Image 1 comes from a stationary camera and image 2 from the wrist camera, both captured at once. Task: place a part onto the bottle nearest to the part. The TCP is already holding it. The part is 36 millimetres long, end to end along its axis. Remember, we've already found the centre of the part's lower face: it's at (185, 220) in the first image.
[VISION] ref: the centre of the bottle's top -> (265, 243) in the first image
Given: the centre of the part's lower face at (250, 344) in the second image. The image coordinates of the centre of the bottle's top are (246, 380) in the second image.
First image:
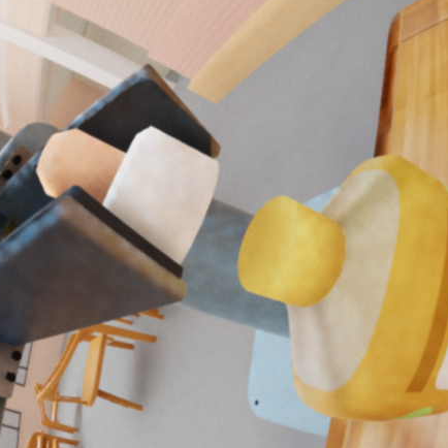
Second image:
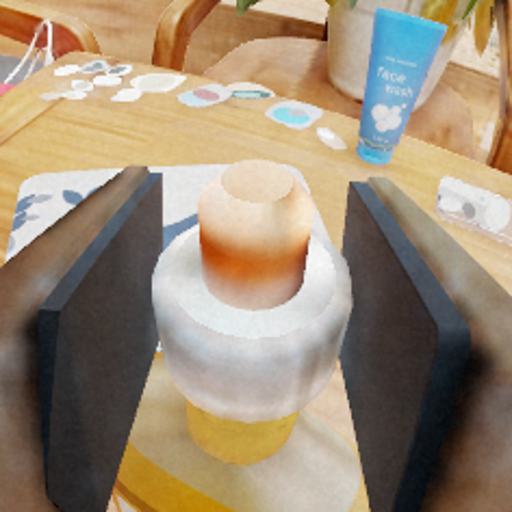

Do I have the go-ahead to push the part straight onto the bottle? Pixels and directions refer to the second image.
Not yet. Swing the part's back end 4° to the right and 3° away from the viewer, pivoting on its leading end. Move the part 5.3 mm away from the viewer. Then push it straight on.
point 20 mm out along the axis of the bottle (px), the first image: (192, 212)
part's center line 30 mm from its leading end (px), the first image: (69, 165)
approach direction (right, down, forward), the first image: [0.74, 0.33, 0.59]
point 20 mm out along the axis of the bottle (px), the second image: (258, 320)
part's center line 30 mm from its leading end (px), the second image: (255, 215)
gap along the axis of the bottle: 19.4 mm
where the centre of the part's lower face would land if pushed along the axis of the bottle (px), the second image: (240, 400)
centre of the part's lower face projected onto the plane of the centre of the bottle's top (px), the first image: (253, 247)
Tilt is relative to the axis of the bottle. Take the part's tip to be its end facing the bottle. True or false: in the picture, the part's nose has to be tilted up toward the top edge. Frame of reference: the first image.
True
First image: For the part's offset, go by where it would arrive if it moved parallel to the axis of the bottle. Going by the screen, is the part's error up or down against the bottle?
The error is down on the screen.
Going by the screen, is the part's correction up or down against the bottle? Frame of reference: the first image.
The correction is up on the screen.
